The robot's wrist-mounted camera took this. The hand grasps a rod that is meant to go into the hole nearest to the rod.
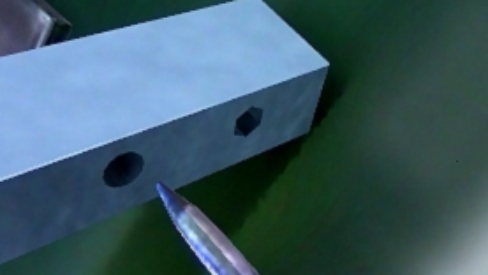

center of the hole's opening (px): (123, 170)
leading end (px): (159, 184)
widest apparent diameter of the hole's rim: 46 px
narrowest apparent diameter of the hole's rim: 29 px
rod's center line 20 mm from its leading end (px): (203, 236)
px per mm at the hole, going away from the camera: 2.4
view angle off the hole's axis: 53°
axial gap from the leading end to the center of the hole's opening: 11.4 mm
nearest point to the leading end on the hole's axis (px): (147, 198)
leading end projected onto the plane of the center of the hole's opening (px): (135, 156)
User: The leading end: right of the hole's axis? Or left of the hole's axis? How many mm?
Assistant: right, 4.7 mm
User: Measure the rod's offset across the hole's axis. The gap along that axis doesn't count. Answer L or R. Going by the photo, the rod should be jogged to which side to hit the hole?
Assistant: L
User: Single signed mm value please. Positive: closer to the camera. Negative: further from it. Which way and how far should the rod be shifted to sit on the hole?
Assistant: -1.7
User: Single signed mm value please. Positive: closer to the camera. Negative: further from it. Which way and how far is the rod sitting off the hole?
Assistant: 1.7
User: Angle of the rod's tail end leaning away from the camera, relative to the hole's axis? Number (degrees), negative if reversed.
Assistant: -1
